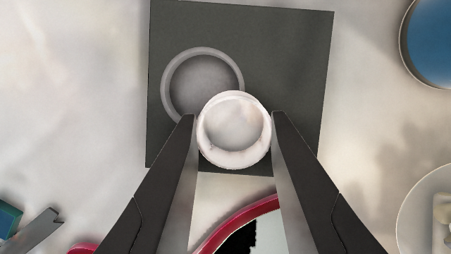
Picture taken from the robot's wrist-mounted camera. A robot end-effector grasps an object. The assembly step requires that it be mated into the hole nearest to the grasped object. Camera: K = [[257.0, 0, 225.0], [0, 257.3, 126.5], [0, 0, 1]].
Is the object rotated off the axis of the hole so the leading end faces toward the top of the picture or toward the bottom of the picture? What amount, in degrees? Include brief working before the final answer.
Leading end at [233, 122]
10 mm back along its center line: [233, 130]
If it were straight, that would be at [233, 125]
The difference has a component of 4.6 px toward the bottom of the picture
At about 2.65 px/mm, that's 4.6 / 2.65 = 1.7 mm
Its back end leans asin(1.7 / 10) = 10° that way, so its leading end points toward the top of the picture
=> 10° up
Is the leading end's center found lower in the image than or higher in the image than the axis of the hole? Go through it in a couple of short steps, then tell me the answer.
Leading end at [233, 122], hole at [202, 90]
Gap along the axis ≈ 6.9 mm
Pushed straight in, it lands at [233, 121]
Its miss has a component of 30.4 px toward the bottom of the picture
Scale that way ≈ 2.3 px/mm
Offset = 30.4 / 2.3 = 13.2 mm
=> lower
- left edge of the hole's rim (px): [164, 90]
